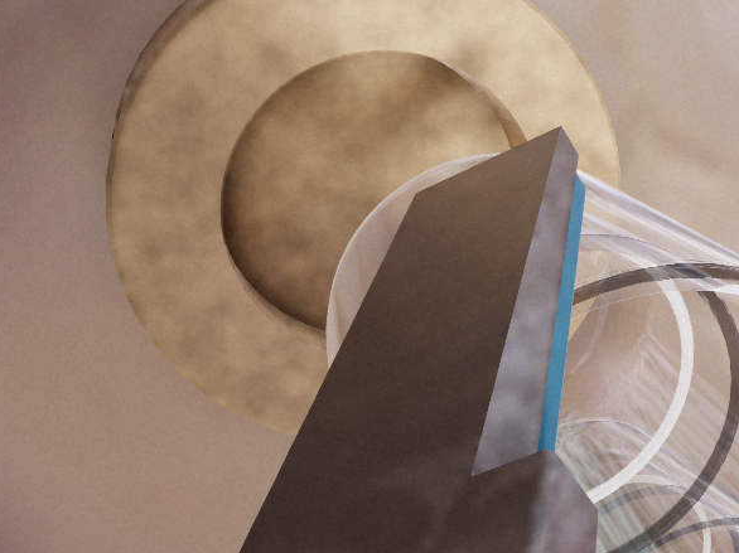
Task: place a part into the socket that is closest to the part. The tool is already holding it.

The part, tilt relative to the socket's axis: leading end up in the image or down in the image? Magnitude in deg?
5° up
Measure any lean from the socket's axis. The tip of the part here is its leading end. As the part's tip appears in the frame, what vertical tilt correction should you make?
Tip tilted down
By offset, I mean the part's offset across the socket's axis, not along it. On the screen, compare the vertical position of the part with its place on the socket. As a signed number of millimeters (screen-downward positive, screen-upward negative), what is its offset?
+10 mm
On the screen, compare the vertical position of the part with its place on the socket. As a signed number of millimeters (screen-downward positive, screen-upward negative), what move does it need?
-10 mm
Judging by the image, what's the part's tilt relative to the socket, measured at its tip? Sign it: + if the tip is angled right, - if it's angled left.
2°
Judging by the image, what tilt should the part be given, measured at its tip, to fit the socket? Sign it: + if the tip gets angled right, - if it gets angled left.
-2°
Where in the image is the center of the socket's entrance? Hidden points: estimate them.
(390, 211)
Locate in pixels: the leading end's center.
(491, 304)
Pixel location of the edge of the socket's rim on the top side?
(377, 50)
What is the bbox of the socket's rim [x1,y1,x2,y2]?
[220, 50, 539, 359]
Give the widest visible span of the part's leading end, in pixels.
319
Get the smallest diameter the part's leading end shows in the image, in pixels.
282
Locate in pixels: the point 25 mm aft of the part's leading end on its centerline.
(542, 378)
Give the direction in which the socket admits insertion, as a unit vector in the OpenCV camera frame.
[-0.42, -0.28, 0.86]
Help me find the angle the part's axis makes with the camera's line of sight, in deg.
27
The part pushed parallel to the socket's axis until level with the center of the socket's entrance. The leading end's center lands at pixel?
(448, 261)
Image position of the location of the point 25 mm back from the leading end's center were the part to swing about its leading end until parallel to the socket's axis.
(548, 362)
